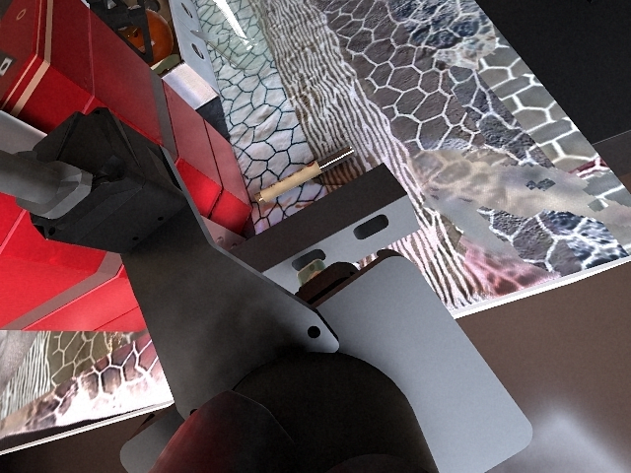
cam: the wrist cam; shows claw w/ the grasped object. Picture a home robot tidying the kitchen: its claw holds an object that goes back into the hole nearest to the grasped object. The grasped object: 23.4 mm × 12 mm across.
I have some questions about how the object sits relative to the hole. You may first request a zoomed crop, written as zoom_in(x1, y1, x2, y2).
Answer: zoom_in(260, 200, 360, 300)
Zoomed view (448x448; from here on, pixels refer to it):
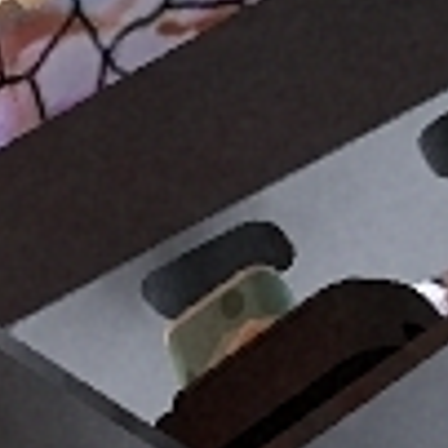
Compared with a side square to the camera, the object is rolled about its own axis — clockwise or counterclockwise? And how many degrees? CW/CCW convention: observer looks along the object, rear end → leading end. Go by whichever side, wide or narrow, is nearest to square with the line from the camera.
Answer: 19° counterclockwise
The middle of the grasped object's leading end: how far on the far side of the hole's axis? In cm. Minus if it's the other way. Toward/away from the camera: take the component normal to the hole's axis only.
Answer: -0.5
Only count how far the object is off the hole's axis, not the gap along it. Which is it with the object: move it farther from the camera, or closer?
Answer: Move it farther from the camera, 5 mm.
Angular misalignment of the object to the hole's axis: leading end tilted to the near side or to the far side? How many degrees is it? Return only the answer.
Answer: 12° to the far side
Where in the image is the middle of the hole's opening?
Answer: (218,272)
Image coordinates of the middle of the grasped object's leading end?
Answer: (226,312)
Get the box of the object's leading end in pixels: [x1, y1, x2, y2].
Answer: [163, 263, 289, 360]
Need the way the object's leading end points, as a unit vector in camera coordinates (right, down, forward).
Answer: [-0.24, -0.51, 0.83]
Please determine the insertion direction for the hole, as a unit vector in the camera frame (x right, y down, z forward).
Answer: [-0.22, -0.68, 0.70]
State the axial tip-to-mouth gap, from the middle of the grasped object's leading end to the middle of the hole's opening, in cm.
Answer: 1.4
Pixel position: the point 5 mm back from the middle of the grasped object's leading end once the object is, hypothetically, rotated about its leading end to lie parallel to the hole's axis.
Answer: (232,334)
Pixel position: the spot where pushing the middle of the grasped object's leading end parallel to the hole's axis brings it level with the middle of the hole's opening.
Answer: (210,255)
